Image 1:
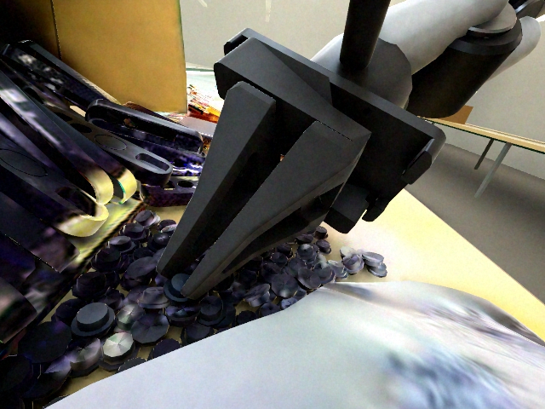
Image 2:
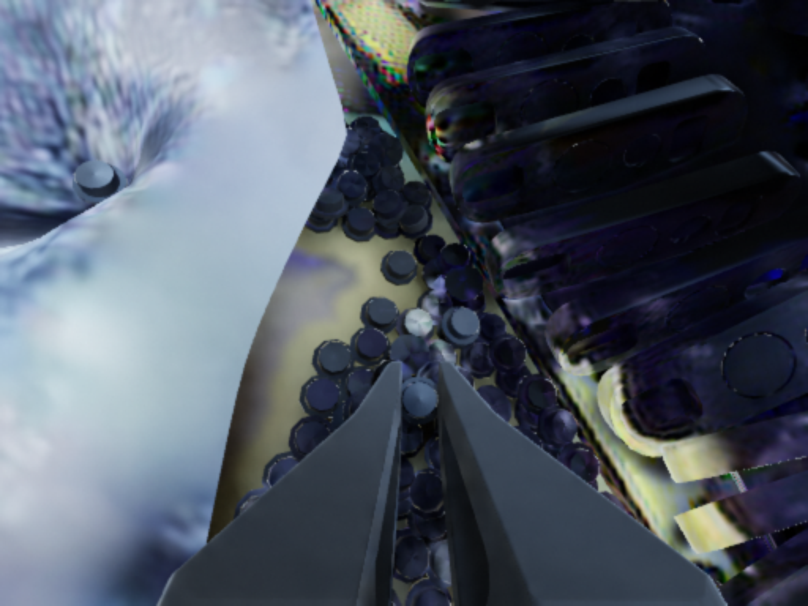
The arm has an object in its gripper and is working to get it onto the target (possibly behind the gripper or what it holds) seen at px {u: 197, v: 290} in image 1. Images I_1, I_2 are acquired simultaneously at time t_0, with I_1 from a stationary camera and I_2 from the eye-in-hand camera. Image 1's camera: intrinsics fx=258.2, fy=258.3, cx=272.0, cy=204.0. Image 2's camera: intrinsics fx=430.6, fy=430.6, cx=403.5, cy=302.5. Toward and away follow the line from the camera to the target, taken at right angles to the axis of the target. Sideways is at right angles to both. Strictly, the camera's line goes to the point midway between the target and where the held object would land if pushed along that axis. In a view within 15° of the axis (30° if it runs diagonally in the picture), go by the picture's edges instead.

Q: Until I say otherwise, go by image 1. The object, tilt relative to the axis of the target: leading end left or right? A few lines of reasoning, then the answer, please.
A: Leading end at (179, 290)
10 mm back along its center line: (186, 273)
If it were straight, that would be at (180, 271)
The difference has a component of 6.3 px right
At about 2.66 px/mm, that's 6.3 / 2.66 = 2.4 mm
Its rear end leans asin(2.4 / 10) = 14° that way, so its leading end points left
Answer: left
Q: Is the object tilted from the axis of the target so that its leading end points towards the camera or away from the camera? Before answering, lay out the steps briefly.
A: Leading end at (179, 290)
10 mm back along its center line: (186, 273)
If it were straight, that would be at (180, 271)
The difference has a component of 1.4 px towards the camera
At about 1.77 px/mm, that's 1.4 / 1.77 = 0.8 mm
Its rear end leans asin(0.8 / 10) = 5° that way, so its leading end points away from the camera
Answer: away
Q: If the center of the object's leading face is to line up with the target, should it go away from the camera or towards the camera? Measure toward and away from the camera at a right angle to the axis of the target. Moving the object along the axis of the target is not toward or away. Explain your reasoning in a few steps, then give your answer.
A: Image 1: leading end at (179, 290), target at (197, 290)
Image 2: leading end at (419, 400), target at (407, 434)
Let g be the gap along the axis, d the offset away from image 1's camera, and s the offset to the right in image 1
s ≈ -7.3 mm
In image 1 it looks 0.1 mm out along the axis: 0.69 g + 0.72 d + 0.03 s = 0.1
In image 2 it looks -7.6 mm across the axis (down is positive): 0.93 d + 0.37 s = -7.6
Solving: g = 6.0 mm, d = -5.3 mm
Answer: away
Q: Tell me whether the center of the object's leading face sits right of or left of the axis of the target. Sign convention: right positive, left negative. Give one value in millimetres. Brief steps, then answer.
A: Leading end at (179, 290), target at (197, 290)
Gap along the axis ≈ 5.9 mm
Pushed straight on, it lands at (179, 300)
Its miss has a component of 17.6 px left
Scale that way ≈ 2.41 px/mm
Offset = 17.6 / 2.41 = 7.3 mm
Answer: -7.3
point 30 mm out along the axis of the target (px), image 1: (202, 235)
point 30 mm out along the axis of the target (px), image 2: (440, 422)
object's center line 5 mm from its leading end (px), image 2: (419, 399)
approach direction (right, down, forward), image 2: [-0.24, 0.36, 0.90]
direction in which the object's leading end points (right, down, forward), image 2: [0.00, 0.28, 0.96]
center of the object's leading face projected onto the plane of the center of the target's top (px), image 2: (413, 403)
